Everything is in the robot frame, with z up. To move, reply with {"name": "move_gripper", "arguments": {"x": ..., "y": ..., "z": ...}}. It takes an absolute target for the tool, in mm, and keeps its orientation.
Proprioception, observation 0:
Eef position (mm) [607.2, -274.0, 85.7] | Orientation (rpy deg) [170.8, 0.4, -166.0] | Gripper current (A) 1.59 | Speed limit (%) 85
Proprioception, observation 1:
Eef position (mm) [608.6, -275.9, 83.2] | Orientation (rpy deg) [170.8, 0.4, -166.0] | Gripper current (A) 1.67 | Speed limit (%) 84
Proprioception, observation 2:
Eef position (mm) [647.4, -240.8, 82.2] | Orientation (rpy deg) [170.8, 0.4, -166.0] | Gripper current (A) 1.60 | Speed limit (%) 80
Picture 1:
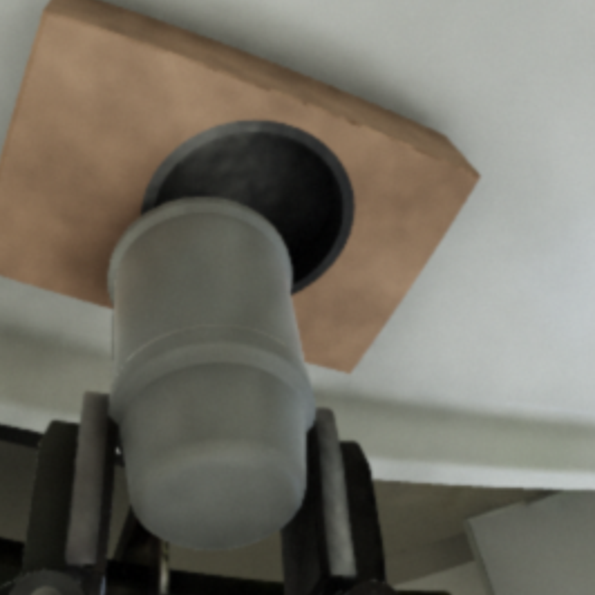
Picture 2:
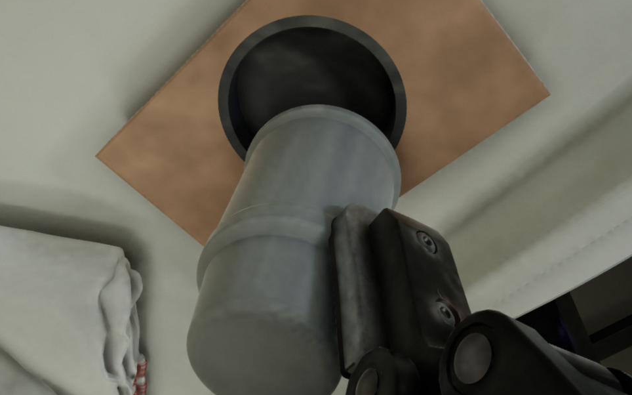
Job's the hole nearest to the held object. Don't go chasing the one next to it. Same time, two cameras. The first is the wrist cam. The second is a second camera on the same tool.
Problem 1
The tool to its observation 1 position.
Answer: {"name": "move_gripper", "arguments": {"x": 608.6, "y": -275.9, "z": 83.2}}
